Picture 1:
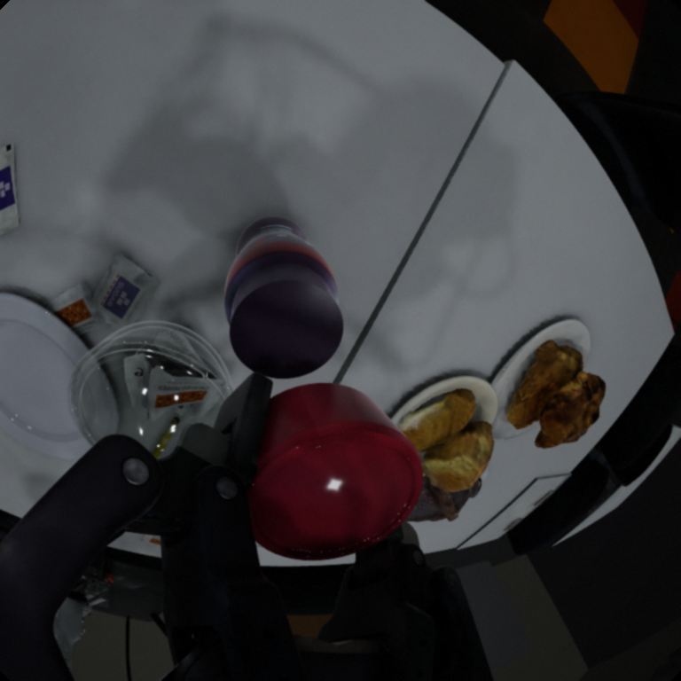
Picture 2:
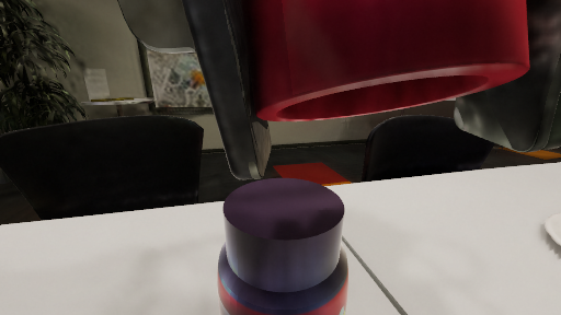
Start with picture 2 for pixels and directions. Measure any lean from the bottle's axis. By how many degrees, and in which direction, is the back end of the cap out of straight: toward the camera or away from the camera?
13°, away from the camera

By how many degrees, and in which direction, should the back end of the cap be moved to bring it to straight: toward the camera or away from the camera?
13°, toward the camera

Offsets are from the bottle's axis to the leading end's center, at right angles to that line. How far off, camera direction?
13.6 mm too close to the camera.

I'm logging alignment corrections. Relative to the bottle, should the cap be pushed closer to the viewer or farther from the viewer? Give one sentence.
It should be pushed farther from the viewer.

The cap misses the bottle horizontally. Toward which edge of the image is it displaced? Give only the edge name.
right

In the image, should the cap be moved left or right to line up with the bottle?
Left

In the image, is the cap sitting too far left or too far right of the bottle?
Right

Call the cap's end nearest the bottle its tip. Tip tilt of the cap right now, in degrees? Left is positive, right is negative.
-9°

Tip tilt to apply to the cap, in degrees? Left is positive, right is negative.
+9°

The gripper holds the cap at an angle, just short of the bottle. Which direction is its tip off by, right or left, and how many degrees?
Right, 9 degrees
